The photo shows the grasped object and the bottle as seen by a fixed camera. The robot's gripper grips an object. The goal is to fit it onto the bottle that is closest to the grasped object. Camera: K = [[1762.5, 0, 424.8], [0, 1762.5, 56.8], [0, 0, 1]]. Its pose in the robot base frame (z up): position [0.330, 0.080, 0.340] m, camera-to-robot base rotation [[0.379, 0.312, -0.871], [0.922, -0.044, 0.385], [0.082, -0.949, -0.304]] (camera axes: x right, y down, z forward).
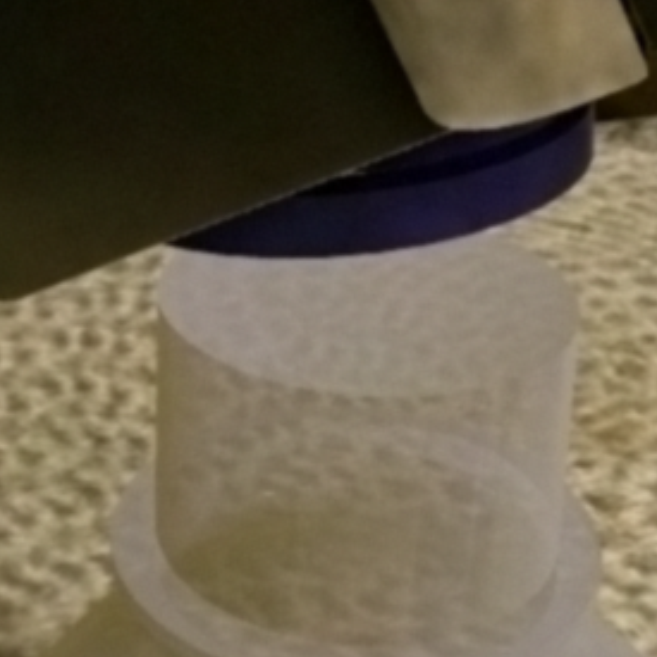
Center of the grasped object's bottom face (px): (339, 157)
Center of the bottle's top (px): (369, 290)
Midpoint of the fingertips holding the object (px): (18, 16)
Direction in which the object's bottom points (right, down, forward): [0.05, 0.95, 0.29]
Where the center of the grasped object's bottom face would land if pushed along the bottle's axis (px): (330, 285)
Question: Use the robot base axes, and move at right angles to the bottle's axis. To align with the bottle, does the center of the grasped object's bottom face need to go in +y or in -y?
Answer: +y
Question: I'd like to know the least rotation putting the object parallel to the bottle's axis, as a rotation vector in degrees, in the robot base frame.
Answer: [-7, 4, 0]
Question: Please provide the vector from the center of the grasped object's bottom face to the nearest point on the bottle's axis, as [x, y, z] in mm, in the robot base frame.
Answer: [1.2, 2.2, 0.0]
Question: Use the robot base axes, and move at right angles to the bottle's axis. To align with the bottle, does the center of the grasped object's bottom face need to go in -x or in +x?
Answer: +x
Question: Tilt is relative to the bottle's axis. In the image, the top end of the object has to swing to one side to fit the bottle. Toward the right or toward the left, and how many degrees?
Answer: Toward the right, 8°
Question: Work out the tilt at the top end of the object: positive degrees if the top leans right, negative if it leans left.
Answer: -8°
